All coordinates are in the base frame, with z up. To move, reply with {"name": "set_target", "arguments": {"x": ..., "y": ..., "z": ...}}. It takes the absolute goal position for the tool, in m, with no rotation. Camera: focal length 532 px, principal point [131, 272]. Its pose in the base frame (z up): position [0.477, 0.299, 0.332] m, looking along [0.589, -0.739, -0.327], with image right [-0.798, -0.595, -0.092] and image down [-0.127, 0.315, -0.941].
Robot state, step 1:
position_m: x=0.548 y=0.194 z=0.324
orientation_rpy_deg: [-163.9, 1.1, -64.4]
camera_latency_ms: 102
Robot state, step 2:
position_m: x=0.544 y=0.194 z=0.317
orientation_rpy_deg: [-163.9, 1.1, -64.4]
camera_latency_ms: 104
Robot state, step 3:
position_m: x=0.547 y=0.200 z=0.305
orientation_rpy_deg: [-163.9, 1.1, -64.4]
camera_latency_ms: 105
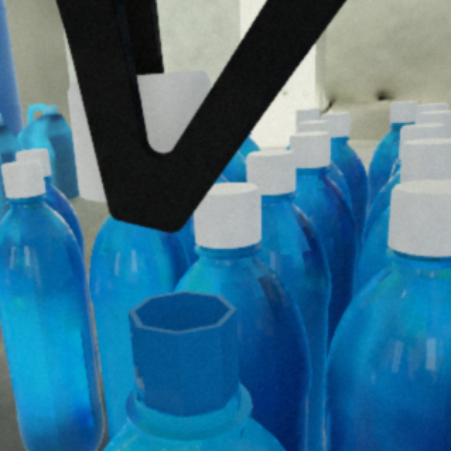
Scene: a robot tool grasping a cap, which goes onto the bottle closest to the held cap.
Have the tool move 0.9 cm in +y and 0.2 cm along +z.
{"name": "set_target", "arguments": {"x": 0.547, "y": 0.209, "z": 0.307}}

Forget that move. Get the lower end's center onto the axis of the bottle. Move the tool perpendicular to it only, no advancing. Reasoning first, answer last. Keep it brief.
Now at x=0.547 y=0.200 z=0.305
Move by x=-0.008 y=0.001 z=0.000
x: 0.547 - 0.008 = 0.539
y: 0.200 + 0.001 = 0.201
z: 0.305 + 0.000 = 0.305
Answer: {"name": "set_target", "arguments": {"x": 0.539, "y": 0.201, "z": 0.305}}

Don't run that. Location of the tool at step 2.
x=0.544 y=0.194 z=0.317

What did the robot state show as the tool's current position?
x=0.547 y=0.200 z=0.305
